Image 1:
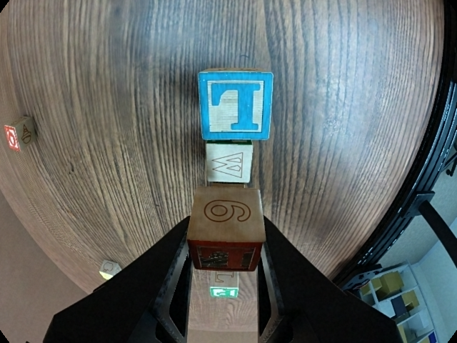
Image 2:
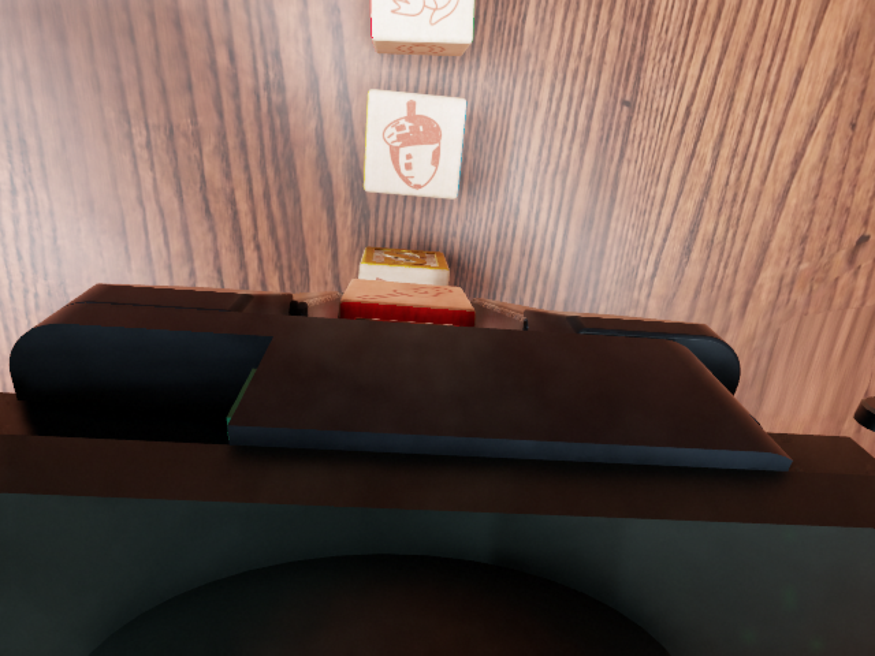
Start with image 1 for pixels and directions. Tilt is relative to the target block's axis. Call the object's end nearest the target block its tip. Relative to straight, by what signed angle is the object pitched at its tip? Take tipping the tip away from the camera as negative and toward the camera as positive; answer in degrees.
+5°

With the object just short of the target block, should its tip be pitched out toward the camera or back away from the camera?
Back away from the camera

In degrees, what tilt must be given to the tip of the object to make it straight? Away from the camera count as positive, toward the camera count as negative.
+5°

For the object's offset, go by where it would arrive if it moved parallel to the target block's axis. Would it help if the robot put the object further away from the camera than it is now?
No

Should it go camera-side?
Yes.

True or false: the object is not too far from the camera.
False
